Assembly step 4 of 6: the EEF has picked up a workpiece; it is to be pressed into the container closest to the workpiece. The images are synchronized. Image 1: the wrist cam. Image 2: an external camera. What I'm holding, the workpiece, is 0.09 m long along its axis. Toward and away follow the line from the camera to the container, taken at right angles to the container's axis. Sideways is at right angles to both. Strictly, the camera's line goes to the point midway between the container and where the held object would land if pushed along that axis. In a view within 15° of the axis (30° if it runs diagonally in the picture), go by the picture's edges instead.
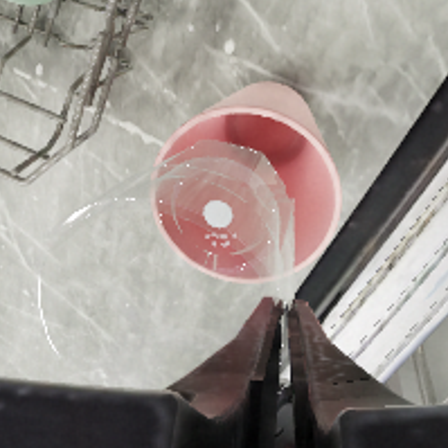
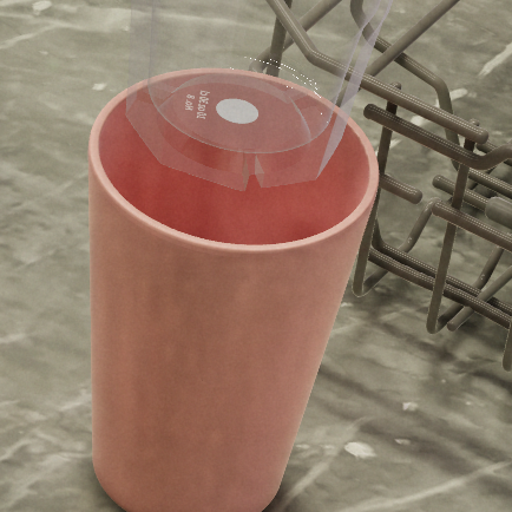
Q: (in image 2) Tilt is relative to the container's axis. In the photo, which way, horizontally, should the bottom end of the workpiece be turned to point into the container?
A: Right

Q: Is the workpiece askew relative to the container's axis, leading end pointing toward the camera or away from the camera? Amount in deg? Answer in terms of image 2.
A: 4 deg toward

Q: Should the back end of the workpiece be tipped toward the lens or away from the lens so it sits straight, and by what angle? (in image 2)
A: Toward the lens, 4°

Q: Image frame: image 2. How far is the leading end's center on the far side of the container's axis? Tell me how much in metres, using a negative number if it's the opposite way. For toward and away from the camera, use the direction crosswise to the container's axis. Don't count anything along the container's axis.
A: 0.0098

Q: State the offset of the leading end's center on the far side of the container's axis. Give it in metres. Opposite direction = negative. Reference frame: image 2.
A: 0.0098

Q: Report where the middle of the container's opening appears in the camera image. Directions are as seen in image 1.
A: (243, 202)

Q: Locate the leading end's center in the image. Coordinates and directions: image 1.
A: (221, 208)

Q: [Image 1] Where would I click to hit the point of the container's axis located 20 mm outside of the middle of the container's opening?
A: (237, 222)

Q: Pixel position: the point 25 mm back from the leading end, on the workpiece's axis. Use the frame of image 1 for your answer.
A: (207, 233)

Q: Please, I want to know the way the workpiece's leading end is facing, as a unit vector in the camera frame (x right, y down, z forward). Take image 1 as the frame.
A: [0.08, -0.47, 0.88]

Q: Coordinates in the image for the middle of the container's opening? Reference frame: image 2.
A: (234, 156)

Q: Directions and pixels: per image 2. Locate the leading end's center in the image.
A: (233, 127)

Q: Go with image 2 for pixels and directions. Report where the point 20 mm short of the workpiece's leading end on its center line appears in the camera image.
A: (244, 73)

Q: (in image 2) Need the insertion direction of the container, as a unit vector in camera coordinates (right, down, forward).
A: [-0.17, 0.75, 0.64]

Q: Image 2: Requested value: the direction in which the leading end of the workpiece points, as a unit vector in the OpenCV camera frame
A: [-0.21, 0.79, 0.58]

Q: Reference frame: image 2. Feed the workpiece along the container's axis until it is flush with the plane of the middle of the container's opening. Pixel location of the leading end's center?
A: (232, 136)

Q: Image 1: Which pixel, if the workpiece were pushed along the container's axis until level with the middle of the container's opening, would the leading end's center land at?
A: (222, 205)

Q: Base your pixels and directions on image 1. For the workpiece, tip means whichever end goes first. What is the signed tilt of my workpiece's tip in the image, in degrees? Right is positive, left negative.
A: 4°

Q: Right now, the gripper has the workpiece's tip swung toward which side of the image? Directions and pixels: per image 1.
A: Right
